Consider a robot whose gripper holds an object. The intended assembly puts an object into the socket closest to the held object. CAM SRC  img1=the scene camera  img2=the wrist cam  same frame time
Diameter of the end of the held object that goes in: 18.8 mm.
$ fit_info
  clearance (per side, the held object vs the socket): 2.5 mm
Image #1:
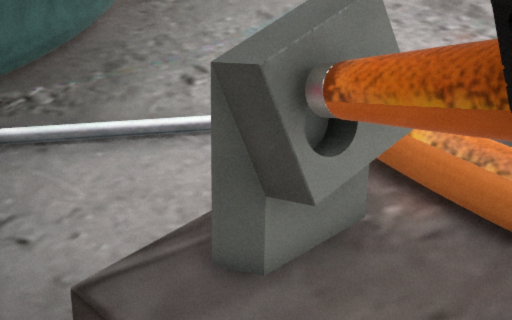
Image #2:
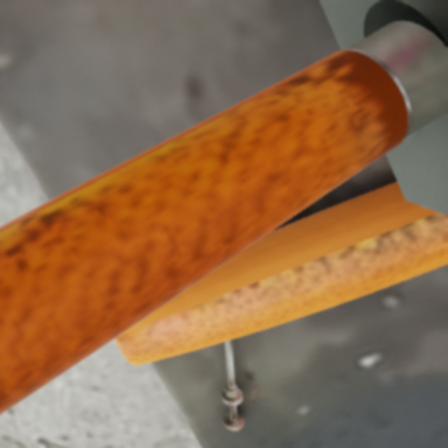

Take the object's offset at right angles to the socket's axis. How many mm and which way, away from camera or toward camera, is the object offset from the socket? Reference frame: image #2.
13.2 mm toward the camera.
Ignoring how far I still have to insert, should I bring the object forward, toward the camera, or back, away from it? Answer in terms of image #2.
I should bring it back.
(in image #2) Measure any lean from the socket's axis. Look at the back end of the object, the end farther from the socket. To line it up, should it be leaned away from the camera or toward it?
Away
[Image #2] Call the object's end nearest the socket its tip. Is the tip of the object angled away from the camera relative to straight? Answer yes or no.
yes
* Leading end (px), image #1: (323, 90)
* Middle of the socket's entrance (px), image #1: (331, 120)
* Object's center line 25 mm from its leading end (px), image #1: (375, 90)
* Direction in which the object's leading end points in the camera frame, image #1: [-0.56, -0.05, 0.83]
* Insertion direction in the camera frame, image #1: [-0.61, -0.10, 0.78]
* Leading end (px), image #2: (424, 64)
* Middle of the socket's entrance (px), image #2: (408, 58)
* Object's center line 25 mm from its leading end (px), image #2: (291, 142)
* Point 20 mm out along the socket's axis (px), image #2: (310, 117)
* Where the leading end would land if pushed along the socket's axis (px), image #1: (312, 89)
